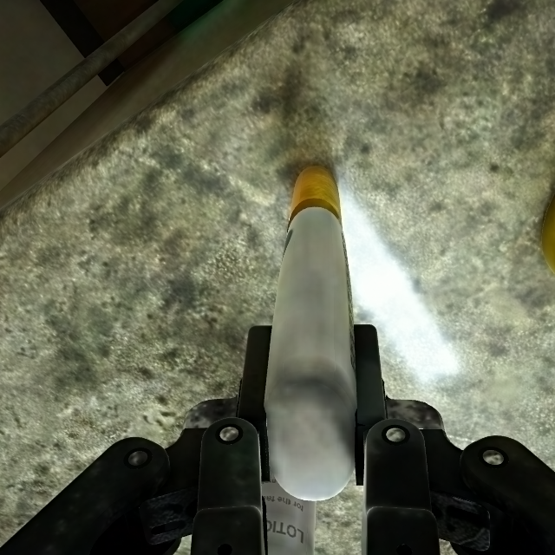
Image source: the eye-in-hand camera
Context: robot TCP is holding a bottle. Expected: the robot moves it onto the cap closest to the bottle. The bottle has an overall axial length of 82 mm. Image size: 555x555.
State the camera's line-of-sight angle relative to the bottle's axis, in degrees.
30 degrees
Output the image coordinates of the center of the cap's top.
(315, 248)
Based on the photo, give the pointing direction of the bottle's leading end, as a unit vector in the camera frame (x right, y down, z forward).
[0.06, -0.53, 0.85]
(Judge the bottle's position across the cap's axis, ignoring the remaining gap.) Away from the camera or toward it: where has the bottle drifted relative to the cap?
Toward it
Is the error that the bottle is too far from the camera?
No
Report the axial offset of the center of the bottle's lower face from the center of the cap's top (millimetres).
16 mm
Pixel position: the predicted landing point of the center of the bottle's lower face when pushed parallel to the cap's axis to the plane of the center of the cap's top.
(316, 237)
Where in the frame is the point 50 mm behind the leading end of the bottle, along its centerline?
(313, 354)
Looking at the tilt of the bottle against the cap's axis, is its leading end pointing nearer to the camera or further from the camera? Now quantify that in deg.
Nearer, 1 degree
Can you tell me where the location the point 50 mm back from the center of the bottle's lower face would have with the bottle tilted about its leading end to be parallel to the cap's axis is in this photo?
(313, 352)
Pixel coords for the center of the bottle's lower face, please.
(316, 260)
